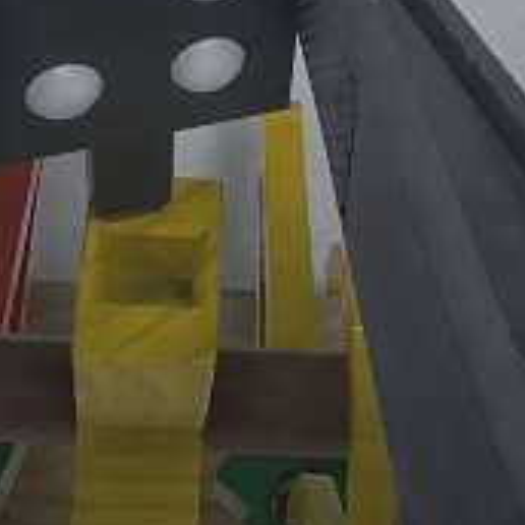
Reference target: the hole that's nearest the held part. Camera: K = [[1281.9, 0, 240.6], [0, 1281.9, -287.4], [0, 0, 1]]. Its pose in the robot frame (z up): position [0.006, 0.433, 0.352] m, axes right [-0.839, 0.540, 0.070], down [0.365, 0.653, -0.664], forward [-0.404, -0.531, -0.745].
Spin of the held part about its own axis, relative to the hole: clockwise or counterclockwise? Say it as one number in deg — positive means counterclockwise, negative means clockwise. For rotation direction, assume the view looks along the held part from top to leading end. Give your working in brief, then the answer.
Across its leading end, its midline runs from (95, 213) to (162, 199)
Matched to the hole, that would run from (94, 204) to (163, 207)
So it's rolled about 16° counterclockwise
Answer: 16

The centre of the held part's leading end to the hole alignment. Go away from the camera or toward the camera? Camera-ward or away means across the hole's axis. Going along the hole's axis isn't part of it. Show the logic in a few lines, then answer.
Leading end at (129, 206), hole at (150, 263)
Gap along the axis ≈ 2.4 mm
Pushed straight in, it lands at (129, 215)
Its miss has a component of 47.7 px away from the camera
Scale that way ≈ 10.0 px/mm
Offset = 47.7 / 10.0 = 4.8 mm
Answer: toward

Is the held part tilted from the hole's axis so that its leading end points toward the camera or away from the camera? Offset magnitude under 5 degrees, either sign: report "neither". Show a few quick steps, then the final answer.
Leading end at (129, 206)
20 mm back along its center line: (129, 76)
If it were straight, that would be at (130, 122)
The difference has a component of 48.8 px away from the camera
At about 10.36 px/mm, that's 48.8 / 10.36 = 4.7 mm
Its top leans asin(4.7 / 20) = 14° that way, so its leading end points toward the camera
Answer: toward

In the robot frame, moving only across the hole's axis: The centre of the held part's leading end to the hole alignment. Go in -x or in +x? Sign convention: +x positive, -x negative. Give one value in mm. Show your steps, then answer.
Move right ≈ 2.4 mm, along [-0.85, 0.52, 0.00]
Move away from the camera ≈ -4.8 mm, along [-0.52, -0.85, 0.00]
x: 2.4 × -0.85 + -4.8 × -0.52 = 0.5 mm
Answer: 0.5

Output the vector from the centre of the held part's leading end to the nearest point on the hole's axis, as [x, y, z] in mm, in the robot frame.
[0.5, 5.3, 0.0]

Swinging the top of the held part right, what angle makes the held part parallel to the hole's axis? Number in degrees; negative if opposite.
1

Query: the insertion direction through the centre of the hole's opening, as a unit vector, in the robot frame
[0.00, 0.00, -1.00]

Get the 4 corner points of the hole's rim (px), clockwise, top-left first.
(104, 224), (202, 230), (198, 302), (97, 297)

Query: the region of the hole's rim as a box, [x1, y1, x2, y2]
[97, 224, 202, 302]

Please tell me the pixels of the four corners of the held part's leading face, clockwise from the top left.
(91, 196), (158, 182), (167, 216), (98, 230)

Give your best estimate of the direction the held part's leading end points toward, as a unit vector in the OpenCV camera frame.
[-0.05, 0.82, 0.57]
